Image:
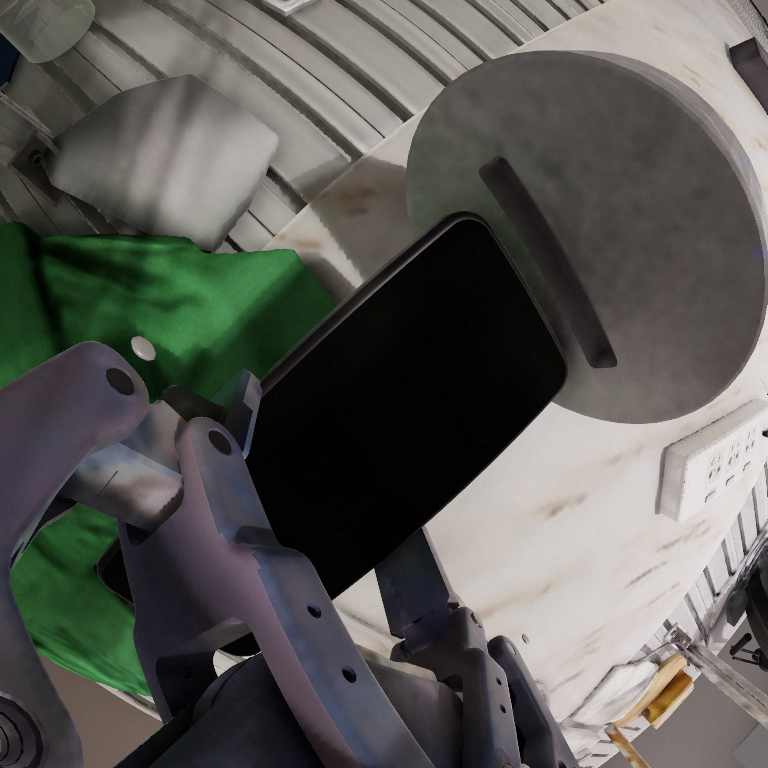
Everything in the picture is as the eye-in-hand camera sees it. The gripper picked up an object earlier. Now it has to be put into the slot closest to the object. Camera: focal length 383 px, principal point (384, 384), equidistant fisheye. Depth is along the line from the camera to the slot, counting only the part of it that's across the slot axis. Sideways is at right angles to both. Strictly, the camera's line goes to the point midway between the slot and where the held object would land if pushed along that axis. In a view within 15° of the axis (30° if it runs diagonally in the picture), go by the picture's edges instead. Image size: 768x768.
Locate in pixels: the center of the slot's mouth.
(555, 268)
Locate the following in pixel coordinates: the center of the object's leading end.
(527, 294)
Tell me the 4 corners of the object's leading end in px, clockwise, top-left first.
(468, 213), (483, 210), (573, 366), (557, 360)
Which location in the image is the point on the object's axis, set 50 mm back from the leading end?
(416, 401)
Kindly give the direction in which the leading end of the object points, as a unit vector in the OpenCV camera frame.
[0.73, -0.68, 0.03]
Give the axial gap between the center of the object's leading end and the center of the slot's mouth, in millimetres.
5.2 mm
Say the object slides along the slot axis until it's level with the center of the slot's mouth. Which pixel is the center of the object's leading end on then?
(535, 286)
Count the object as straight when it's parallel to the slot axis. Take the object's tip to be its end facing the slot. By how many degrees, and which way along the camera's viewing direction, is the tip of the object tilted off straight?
18° toward the camera
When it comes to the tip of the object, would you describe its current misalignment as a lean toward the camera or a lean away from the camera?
Toward
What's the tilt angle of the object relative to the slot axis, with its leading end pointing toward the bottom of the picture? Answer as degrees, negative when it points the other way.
0
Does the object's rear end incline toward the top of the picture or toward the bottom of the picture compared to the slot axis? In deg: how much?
0°
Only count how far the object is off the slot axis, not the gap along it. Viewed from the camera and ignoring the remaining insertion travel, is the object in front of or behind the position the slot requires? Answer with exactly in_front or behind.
behind
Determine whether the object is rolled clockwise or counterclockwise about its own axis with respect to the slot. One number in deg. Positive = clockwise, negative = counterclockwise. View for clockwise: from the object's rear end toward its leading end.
10
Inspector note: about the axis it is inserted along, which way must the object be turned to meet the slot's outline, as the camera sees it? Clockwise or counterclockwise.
counterclockwise
